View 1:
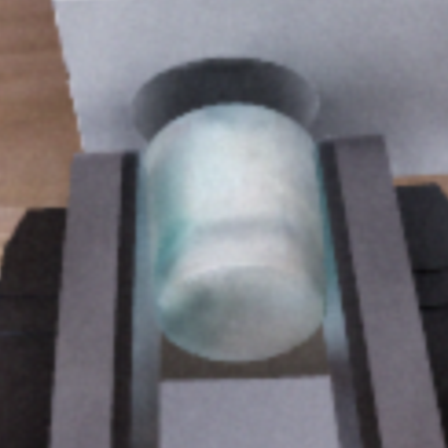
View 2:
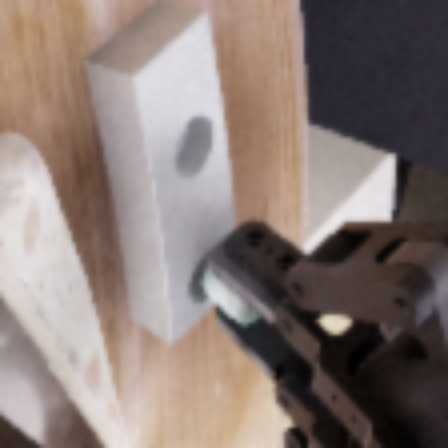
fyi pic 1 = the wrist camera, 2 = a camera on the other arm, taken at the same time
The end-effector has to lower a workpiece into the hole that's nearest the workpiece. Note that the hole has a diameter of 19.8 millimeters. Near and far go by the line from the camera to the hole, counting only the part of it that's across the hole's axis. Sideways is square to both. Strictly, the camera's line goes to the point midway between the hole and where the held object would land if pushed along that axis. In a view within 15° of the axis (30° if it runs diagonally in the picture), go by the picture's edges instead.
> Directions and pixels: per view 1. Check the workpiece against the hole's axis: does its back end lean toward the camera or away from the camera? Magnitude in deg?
Toward, 14°

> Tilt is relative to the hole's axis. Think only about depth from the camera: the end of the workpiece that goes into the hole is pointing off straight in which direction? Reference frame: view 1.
Away from the camera

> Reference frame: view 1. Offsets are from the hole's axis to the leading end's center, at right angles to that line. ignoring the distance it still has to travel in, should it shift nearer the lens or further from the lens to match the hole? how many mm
nearer the lens, 4.4 mm

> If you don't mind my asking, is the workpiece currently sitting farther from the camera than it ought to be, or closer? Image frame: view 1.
farther
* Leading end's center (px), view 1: (231, 167)
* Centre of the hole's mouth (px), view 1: (224, 112)
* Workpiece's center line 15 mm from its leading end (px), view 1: (238, 277)
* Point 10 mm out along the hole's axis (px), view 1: (229, 195)
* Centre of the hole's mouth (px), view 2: (207, 275)
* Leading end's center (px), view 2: (224, 271)
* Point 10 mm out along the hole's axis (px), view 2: (228, 287)
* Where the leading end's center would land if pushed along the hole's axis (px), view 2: (215, 266)
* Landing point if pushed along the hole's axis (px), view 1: (229, 134)

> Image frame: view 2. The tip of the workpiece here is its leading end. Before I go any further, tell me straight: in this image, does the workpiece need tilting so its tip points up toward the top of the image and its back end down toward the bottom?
No

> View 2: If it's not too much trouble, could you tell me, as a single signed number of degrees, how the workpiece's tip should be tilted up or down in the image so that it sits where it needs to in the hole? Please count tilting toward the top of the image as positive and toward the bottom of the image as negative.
-11°
